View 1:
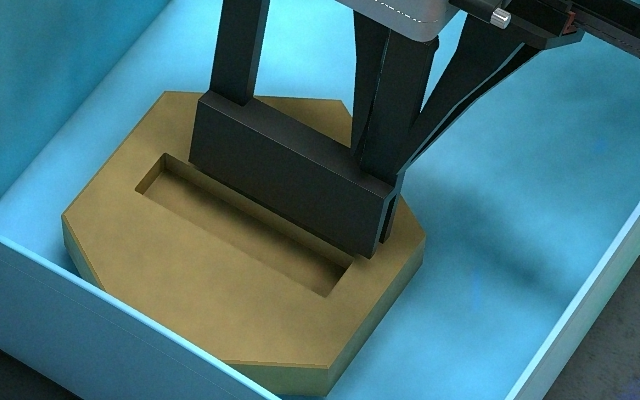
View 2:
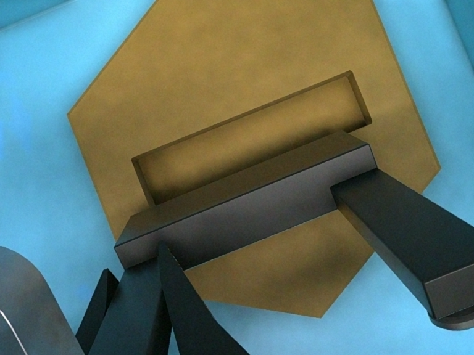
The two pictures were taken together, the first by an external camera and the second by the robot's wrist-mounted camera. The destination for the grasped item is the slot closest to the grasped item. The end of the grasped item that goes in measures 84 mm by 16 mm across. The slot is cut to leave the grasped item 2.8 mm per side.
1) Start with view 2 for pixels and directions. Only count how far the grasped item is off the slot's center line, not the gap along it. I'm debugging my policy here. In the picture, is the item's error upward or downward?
Downward

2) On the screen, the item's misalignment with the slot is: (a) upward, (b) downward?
(b) downward

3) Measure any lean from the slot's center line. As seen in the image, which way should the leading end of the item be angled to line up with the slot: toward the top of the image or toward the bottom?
bottom

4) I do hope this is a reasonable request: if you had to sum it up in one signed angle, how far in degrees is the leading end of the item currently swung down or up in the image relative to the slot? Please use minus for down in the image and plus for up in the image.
+12.5°

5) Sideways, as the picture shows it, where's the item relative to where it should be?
Too far left

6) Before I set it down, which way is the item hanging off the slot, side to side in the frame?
Left

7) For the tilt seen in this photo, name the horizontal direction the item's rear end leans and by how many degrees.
Right, 5.5°

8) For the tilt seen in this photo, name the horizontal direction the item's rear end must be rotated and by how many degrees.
Left, 5.5°
